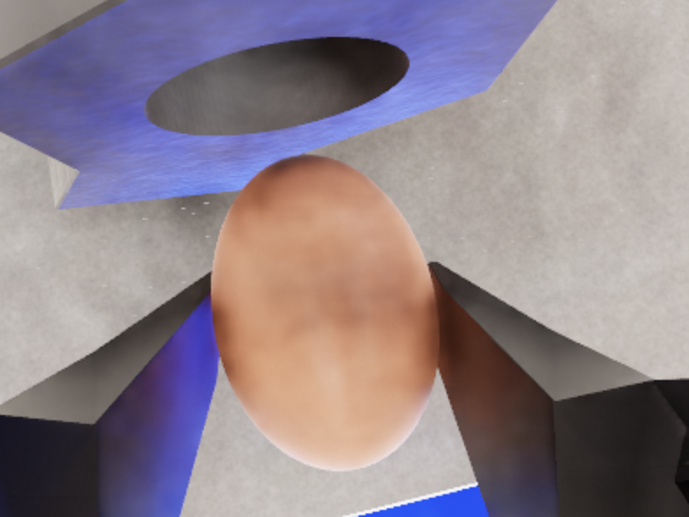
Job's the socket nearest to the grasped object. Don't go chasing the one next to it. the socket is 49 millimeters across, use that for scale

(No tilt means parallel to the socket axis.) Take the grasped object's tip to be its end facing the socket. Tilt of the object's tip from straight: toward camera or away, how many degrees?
Toward, 11°

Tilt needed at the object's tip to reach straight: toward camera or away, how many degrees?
Away, 11°

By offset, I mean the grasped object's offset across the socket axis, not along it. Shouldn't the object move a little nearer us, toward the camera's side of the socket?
Yes
